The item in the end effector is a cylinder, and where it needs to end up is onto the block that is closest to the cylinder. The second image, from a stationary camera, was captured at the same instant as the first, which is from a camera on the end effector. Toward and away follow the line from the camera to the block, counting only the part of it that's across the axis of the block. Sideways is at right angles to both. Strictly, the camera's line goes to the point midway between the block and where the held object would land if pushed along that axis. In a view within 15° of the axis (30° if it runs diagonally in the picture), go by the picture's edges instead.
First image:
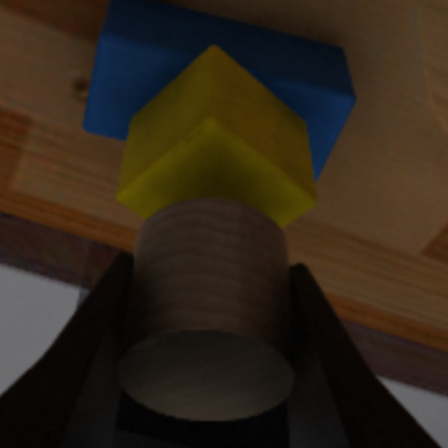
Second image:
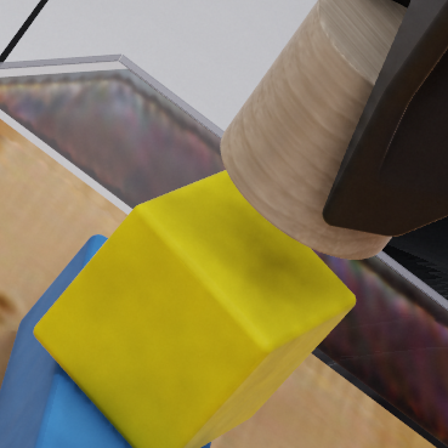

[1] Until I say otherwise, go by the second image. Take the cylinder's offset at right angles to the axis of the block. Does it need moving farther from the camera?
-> No.

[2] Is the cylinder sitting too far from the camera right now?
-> Yes

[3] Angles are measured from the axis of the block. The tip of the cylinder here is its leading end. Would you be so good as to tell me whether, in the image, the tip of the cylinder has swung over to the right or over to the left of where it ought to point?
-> It has swung 4° over to the right.

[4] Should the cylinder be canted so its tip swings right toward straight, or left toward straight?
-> Left
